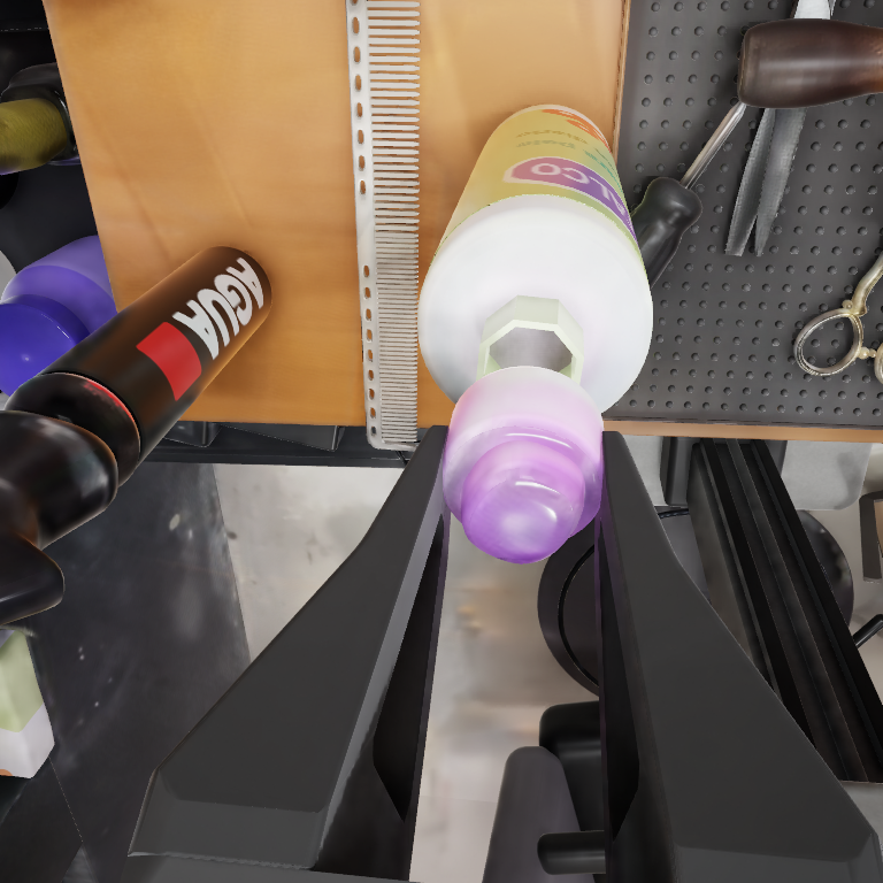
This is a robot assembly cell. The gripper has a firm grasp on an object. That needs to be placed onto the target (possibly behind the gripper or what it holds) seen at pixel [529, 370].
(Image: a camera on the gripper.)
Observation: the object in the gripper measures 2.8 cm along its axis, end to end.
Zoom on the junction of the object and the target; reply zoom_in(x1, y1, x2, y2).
zoom_in(360, 260, 680, 580)
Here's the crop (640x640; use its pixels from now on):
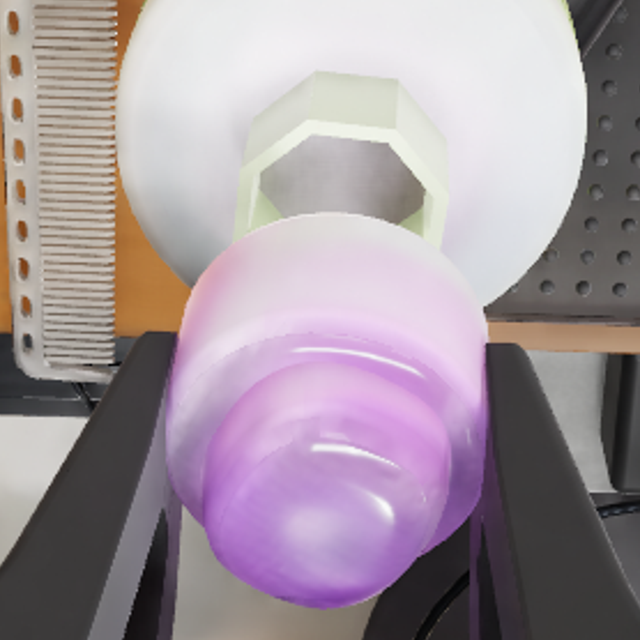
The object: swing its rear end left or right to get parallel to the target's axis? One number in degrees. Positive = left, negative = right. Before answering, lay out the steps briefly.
Leading end at (333, 338)
20 mm back along its center line: (321, 479)
If it were straight, that would be at (324, 458)
The difference has a component of 1.8 px left
At about 12.49 px/mm, that's 1.8 / 12.49 = 0.1 mm
Its rear end leans asin(0.1 / 20) = 0° that way
So: 0
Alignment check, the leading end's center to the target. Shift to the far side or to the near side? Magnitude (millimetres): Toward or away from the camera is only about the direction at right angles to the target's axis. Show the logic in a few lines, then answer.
Leading end at (333, 338), target at (339, 222)
Gap along the axis ≈ 19.6 mm
Pushed straight on, it lands at (340, 246)
Its miss has a component of 23.3 px to the far side
Scale that way ≈ 9.03 px/mm
Offset = 23.3 / 9.03 = 2.6 mm
So: 2.6 mm to the near side
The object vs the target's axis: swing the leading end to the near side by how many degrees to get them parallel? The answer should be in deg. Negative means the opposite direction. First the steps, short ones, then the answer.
If it were straight, the object would be seen about 29° from end-on
It's seen about 35° from end-on
Its rear end leans 35 - 29 = 6° to the far side, so its leading end points to the near side
So: -6
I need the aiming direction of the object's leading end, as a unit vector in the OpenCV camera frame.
[0.14, -0.58, 0.80]
